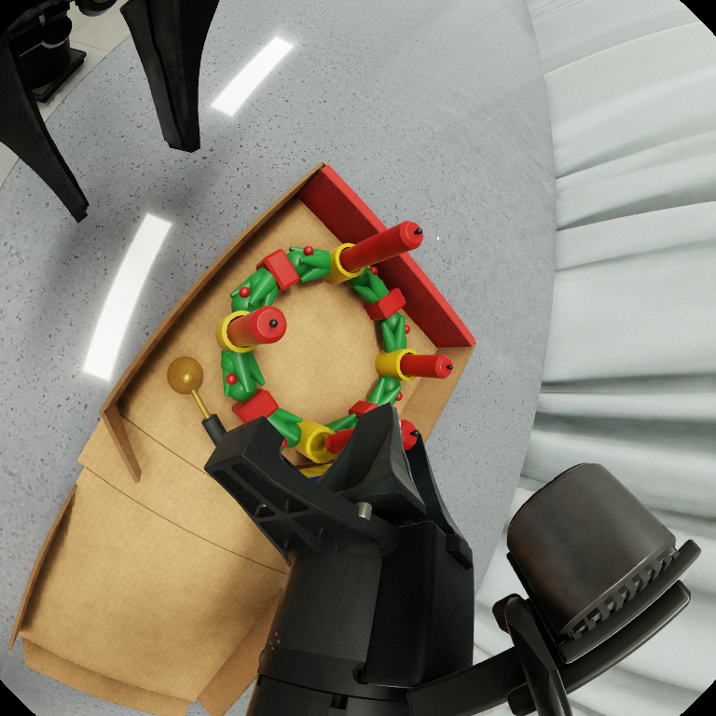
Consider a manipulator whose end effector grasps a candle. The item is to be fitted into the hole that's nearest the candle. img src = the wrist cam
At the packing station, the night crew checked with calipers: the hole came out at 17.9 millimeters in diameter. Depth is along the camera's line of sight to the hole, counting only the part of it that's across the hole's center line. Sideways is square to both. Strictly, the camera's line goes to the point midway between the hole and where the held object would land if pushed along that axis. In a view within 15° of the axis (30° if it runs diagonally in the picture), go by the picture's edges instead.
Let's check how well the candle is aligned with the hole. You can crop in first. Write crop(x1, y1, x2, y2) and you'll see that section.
crop(270, 380, 370, 480)
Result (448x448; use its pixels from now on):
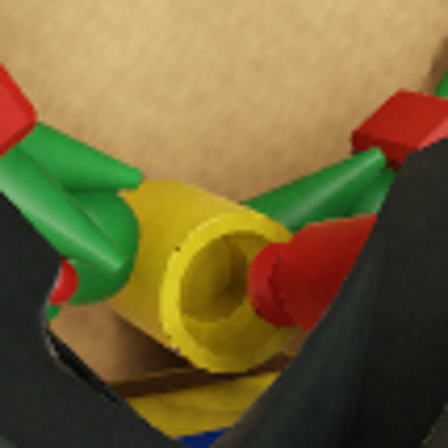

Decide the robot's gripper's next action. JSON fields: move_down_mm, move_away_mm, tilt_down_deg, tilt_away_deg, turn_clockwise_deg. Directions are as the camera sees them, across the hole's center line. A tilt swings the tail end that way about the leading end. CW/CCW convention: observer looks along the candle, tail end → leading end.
{"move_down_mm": 3.5, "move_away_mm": -1.7, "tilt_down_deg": 21, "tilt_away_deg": -5, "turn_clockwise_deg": 0}
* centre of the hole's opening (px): (237,293)
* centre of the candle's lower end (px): (274,285)
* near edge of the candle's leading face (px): (243,268)
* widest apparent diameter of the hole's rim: 128 px
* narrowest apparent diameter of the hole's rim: 111 px
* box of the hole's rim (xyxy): [178, 231, 294, 355]
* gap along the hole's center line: 0.53 cm
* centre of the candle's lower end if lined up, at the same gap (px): (254,302)
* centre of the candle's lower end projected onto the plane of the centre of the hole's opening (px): (257,277)
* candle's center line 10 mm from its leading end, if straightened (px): (309,302)
